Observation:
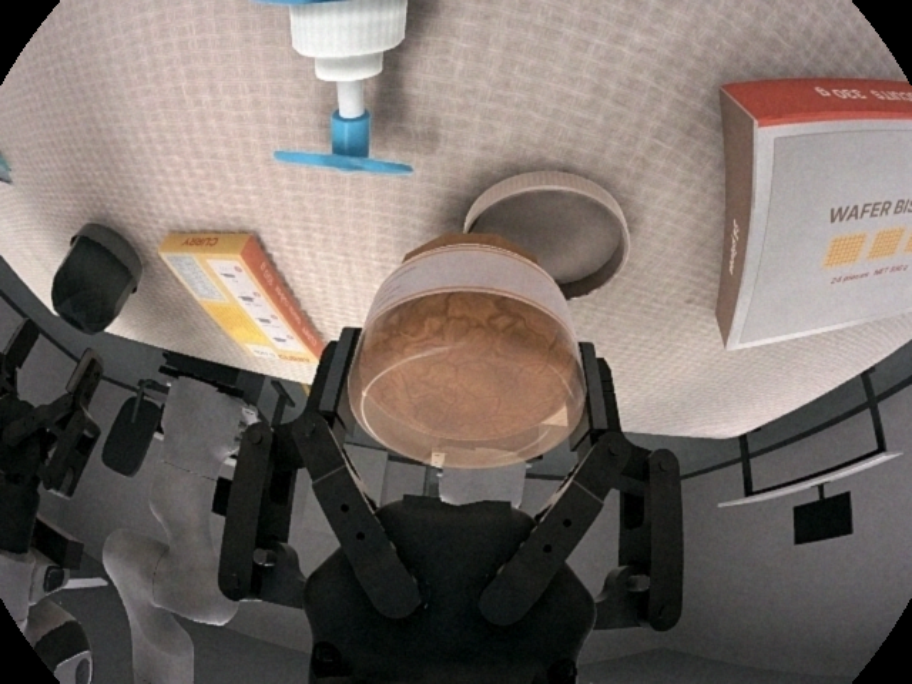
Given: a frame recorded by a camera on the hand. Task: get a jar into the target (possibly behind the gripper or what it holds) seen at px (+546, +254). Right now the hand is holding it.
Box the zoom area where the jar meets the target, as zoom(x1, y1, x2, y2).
zoom(260, 130, 760, 630)
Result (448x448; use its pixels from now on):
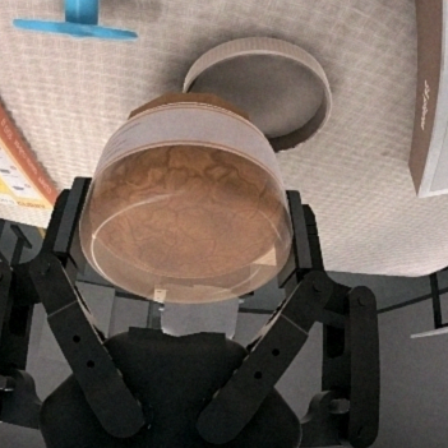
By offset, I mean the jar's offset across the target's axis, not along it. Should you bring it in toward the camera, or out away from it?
In toward the camera
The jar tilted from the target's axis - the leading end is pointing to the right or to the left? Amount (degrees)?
4° left
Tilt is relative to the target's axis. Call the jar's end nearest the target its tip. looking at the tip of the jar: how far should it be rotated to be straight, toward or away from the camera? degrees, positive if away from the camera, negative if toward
-15°
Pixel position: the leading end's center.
[189, 157]
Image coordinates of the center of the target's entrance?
[257, 111]
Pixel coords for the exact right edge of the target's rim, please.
[325, 116]
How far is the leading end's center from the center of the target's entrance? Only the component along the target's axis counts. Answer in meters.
0.028 m
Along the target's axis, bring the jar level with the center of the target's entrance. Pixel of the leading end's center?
[193, 116]
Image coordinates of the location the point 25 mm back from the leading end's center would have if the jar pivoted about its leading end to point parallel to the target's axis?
[184, 200]
